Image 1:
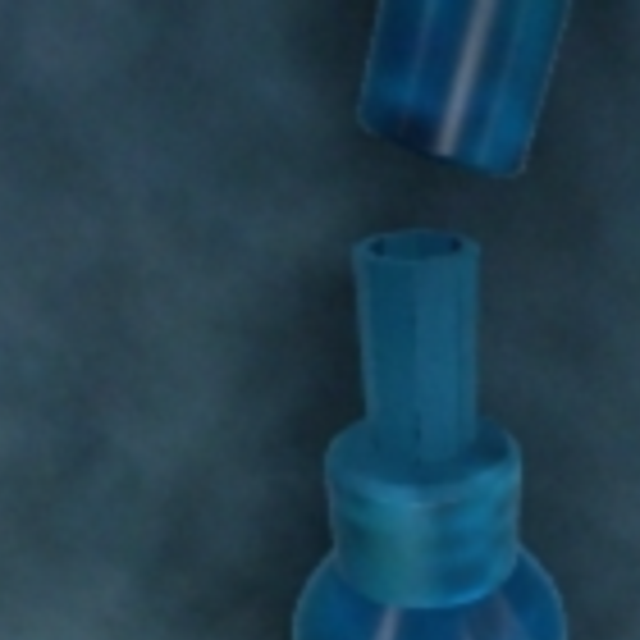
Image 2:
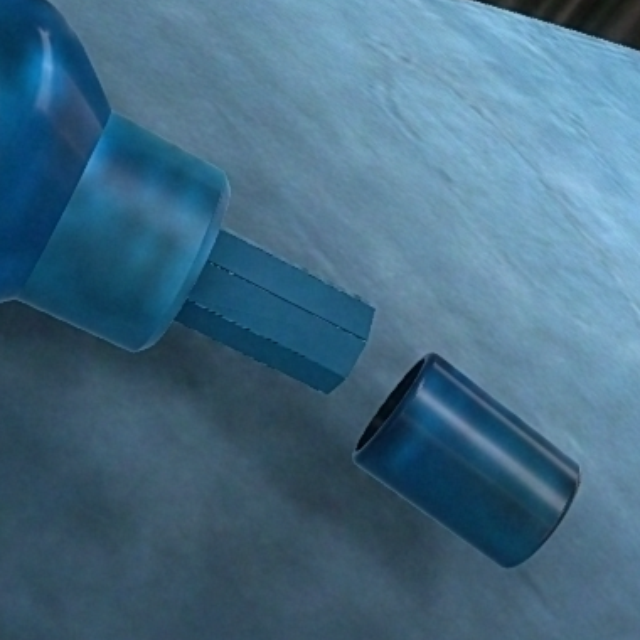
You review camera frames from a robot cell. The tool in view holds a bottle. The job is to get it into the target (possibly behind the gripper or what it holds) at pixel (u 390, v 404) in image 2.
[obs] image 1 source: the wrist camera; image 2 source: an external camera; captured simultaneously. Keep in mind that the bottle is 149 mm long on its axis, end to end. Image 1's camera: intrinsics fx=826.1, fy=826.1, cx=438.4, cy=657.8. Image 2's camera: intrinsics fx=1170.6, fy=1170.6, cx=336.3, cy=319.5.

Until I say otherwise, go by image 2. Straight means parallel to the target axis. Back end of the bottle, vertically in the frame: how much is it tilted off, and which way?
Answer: 10°, down

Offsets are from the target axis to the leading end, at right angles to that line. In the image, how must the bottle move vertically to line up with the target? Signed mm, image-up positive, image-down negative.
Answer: -2.7 mm

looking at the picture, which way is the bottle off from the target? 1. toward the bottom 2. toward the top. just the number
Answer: 2

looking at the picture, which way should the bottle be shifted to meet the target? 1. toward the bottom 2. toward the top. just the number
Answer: 1

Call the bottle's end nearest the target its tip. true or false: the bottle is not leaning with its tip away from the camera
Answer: false

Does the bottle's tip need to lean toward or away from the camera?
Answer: It needs to lean toward the camera.

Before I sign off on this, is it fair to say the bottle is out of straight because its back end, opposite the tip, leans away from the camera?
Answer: No

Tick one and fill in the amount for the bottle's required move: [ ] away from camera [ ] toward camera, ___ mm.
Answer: Away from camera, 1.4 mm

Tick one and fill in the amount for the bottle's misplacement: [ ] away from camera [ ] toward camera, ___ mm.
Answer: Toward camera, 1.4 mm
